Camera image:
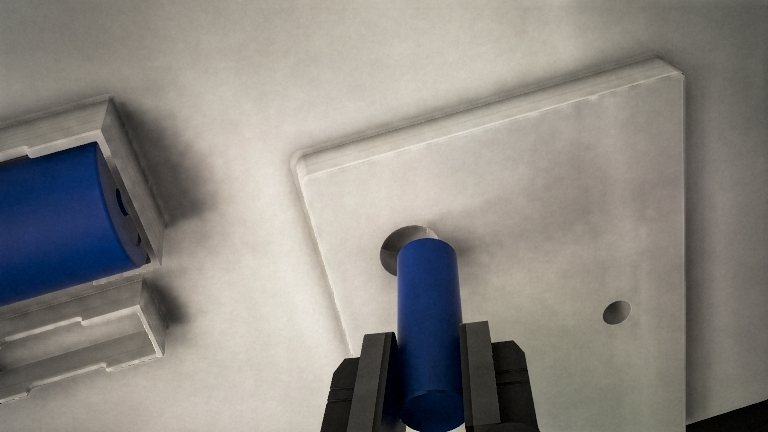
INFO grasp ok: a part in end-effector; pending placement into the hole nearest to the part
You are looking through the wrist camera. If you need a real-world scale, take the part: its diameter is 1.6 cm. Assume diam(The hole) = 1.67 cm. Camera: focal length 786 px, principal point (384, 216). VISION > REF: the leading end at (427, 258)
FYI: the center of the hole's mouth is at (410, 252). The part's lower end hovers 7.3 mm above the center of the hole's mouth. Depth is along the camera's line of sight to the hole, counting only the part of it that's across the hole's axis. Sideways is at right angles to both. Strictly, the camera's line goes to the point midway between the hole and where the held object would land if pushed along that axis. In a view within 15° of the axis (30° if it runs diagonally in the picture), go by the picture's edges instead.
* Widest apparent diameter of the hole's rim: 61 px
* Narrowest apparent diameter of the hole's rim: 50 px
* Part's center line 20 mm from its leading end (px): (429, 314)
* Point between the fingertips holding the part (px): (432, 377)
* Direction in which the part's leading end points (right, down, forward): [0.01, -0.65, 0.76]
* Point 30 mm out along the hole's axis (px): (438, 317)
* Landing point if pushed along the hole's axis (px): (420, 244)
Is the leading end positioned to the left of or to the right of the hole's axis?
Right
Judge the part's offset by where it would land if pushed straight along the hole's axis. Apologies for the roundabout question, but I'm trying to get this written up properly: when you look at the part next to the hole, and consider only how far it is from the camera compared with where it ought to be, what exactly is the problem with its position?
It's too close to the camera
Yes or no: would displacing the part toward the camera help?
No
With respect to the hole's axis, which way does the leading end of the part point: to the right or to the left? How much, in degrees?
15 deg right
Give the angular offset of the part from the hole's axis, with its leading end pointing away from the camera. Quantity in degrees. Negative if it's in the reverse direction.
-6
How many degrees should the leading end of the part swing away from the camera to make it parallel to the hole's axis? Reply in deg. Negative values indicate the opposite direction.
6
